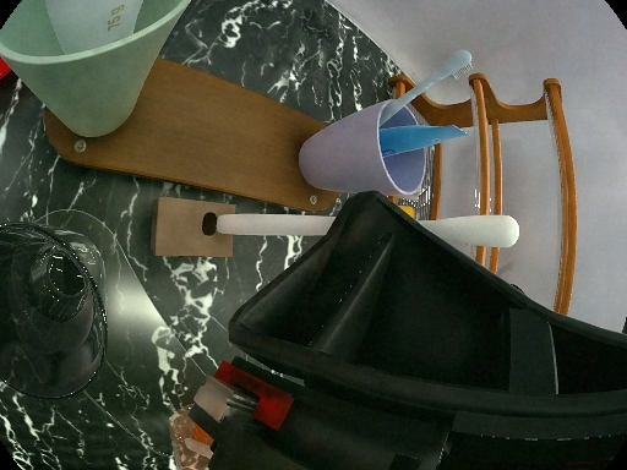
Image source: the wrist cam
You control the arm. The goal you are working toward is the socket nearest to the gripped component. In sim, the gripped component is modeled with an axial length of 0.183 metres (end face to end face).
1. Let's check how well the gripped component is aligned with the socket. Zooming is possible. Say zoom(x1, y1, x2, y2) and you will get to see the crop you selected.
zoom(140, 170, 270, 300)
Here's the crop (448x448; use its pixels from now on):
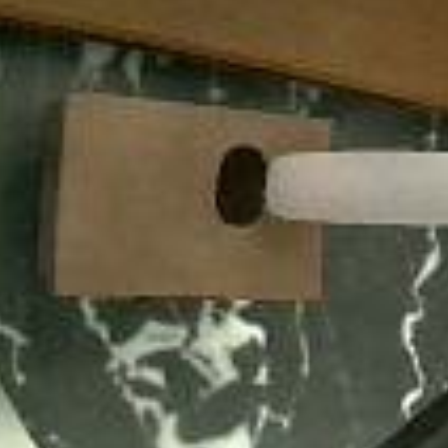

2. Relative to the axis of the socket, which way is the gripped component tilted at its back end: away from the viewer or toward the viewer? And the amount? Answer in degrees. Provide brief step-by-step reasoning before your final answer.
If it were straight, the gripped component would be seen about 20° from end-on
It's seen about 32° from end-on
Its back end leans 32 - 20 = 12° away from the viewer, so its leading end points toward the viewer
Final answer: away, 12°

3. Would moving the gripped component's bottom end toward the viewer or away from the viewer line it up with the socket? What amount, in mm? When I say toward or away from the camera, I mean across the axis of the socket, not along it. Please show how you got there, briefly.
Leading end at [270, 185], socket at [241, 185]
Gap along the axis ≈ 0.3 mm
Pushed straight in, it lands at [270, 185]
Its miss has a component of 28.8 px away from the viewer
Scale that way ≈ 4.3 px/mm
Offset = 28.8 / 4.3 = 6.7 mm
Final answer: toward, 6.7 mm
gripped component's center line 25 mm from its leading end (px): [337, 186]
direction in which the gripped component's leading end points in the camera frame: [-0.80, -0.04, 0.60]
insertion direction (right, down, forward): [-0.65, -0.06, 0.76]
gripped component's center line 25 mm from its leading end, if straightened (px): [313, 188]
